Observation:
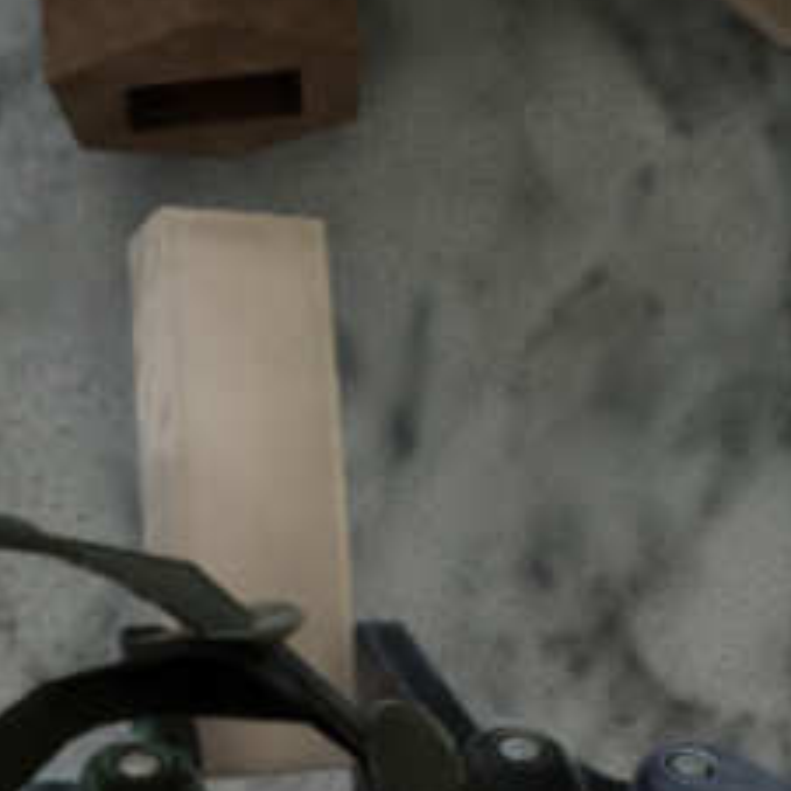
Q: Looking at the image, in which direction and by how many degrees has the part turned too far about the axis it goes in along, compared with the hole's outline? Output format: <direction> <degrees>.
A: clockwise 26

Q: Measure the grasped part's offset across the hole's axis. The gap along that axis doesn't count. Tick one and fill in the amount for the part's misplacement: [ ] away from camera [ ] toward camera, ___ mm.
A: Toward camera, 3 mm

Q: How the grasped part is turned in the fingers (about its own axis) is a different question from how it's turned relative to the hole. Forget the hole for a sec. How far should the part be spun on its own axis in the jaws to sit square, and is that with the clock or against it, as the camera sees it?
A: 13 degrees against the clock

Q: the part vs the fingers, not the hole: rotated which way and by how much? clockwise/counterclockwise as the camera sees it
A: clockwise, 13°

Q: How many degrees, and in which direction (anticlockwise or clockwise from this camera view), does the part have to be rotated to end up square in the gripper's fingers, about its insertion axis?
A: 13°, anticlockwise
